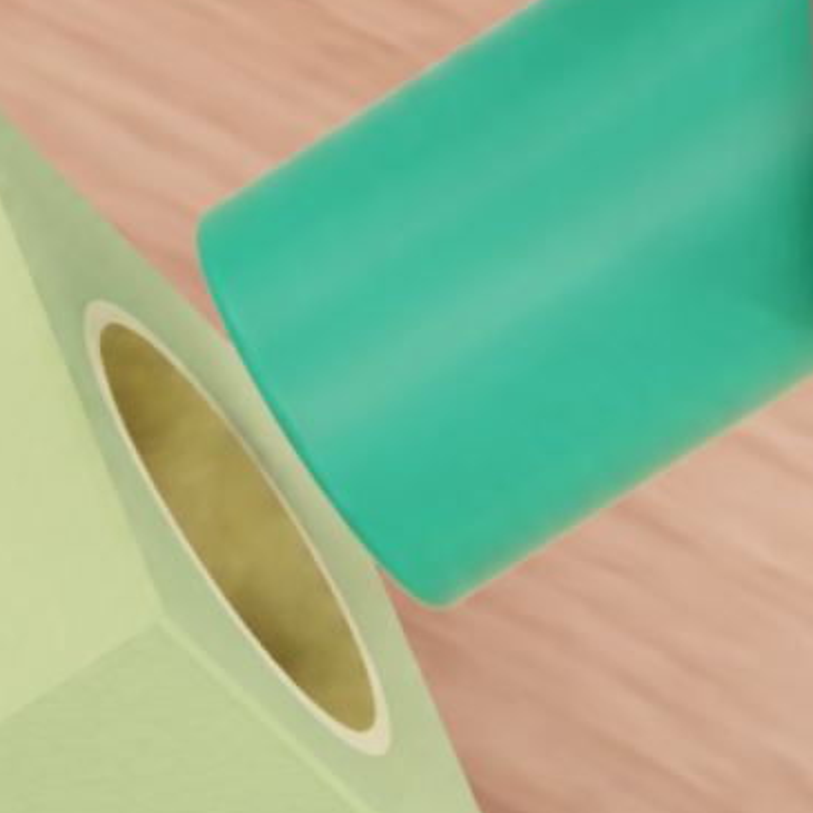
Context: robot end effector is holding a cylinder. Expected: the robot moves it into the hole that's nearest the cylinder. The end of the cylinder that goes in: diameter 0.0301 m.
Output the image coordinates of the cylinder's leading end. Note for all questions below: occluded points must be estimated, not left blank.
[316, 416]
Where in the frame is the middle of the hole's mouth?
[239, 527]
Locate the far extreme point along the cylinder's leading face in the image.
[349, 396]
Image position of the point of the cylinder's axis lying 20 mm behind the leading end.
[580, 253]
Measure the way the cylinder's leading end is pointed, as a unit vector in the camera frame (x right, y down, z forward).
[-0.85, 0.52, 0.12]
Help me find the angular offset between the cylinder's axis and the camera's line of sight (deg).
80°
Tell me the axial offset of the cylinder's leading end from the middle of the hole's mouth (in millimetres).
7.7 mm
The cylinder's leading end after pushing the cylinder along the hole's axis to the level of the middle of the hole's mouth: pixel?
[217, 480]
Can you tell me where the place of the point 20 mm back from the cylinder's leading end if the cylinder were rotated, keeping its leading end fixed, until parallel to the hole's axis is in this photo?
[577, 249]
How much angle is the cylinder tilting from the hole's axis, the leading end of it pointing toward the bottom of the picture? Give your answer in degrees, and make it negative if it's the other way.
-1
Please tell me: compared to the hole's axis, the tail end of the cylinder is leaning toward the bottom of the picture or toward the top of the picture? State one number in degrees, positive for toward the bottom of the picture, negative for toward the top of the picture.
1
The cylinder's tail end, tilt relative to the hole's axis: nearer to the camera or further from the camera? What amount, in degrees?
Further, 1°
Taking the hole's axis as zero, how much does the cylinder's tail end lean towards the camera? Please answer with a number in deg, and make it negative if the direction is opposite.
-1
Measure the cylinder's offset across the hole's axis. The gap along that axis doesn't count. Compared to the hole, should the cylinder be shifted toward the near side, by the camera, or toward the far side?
Toward the near side, 2.0 mm.
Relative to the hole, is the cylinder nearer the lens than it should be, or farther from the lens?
Farther
